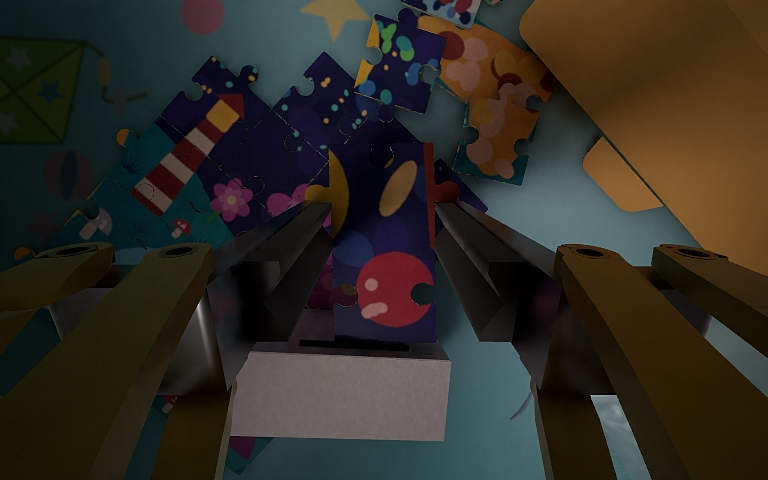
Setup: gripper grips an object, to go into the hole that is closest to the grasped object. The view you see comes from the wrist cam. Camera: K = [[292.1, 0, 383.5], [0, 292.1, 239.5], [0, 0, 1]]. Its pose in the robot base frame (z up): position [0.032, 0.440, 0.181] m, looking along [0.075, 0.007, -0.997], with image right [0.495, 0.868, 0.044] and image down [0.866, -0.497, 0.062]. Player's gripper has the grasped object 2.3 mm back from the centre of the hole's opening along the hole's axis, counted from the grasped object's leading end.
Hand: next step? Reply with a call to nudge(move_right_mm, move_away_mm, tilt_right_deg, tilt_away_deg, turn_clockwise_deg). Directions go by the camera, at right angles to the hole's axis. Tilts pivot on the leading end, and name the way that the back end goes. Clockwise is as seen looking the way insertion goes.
nudge(-13.6, 0.7, 6, -1, -4)
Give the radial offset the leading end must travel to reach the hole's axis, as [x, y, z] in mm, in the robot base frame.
[-7.6, -11.3, -1.1]
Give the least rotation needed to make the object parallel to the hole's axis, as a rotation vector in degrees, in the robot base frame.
[1, 1, -6]
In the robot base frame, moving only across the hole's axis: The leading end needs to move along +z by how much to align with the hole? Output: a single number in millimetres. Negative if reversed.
-1.1
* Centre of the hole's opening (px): (355, 345)
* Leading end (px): (385, 343)
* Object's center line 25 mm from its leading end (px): (384, 288)
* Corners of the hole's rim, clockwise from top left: (299, 339), (409, 344), (412, 351), (295, 346)
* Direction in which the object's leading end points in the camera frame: [0.02, 1.00, 0.04]
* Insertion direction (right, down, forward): [-0.08, 1.00, 0.06]
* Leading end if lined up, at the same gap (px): (355, 340)
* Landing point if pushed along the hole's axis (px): (385, 348)
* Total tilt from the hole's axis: 6°
